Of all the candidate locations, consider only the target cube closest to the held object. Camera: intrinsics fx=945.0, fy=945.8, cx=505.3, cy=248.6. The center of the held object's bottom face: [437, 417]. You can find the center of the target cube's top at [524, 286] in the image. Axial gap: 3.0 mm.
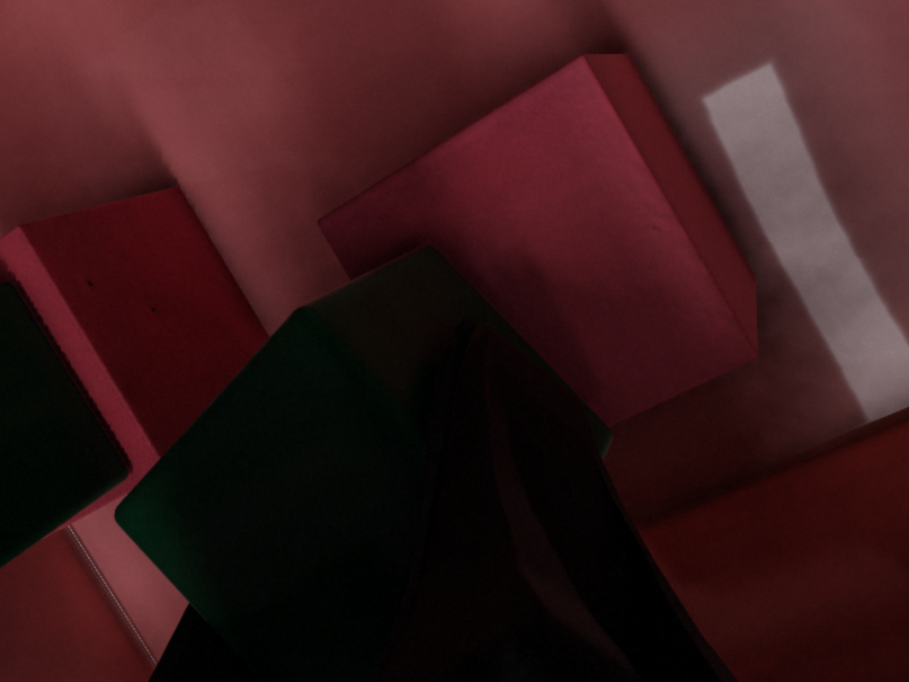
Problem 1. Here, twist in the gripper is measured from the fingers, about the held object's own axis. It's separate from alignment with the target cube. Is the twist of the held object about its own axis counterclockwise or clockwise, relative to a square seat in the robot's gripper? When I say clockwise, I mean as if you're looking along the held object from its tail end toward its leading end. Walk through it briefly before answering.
Across its leading end, its midline runs from [348, 324] to [526, 512]
Square in the fingers, that would run from [358, 316] to [516, 519]
So it's rolled about 6° counterclockwise
Answer: counterclockwise
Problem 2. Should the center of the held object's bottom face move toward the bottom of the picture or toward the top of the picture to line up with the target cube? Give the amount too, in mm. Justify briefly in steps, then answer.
Leading end at [437, 417], target cube at [524, 286]
Gap along the axis ≈ 3.0 mm
Pushed straight on, it lands at [442, 411]
Its miss has a component of 131.7 px toward the bottom of the picture
Scale that way ≈ 5.18 px/mm
Offset = 131.7 / 5.18 = 25.4 mm
Answer: up, 25.4 mm
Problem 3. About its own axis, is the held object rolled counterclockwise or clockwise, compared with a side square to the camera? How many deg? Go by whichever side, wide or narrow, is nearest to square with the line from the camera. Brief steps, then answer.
Across its leading end, its midline runs from [348, 324] to [526, 512]
Square to the camera, that would run from [347, 326] to [528, 510]
So it's rolled about 1° clockwise
Answer: clockwise, 1 deg
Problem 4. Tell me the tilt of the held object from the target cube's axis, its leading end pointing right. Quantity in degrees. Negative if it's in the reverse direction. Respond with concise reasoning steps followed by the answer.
Leading end at [437, 417]
30 mm back along its center line: [369, 486]
If it were straight, that would be at [375, 488]
The difference has a component of 5.4 px left
At about 6.01 px/mm, that's 5.4 / 6.01 = 0.9 mm
Its tail end leans asin(0.9 / 30) = 2° that way, so its leading end points right
Answer: +2
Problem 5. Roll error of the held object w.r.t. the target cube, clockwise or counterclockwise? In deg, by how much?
counterclockwise, 15 deg
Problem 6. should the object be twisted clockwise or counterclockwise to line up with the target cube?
clockwise
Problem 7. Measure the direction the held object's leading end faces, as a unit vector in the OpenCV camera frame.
[0.28, -0.19, 0.94]
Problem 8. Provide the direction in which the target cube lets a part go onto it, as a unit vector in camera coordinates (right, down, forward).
[0.25, -0.20, 0.95]
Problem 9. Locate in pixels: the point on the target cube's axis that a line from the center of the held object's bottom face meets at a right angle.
[520, 290]
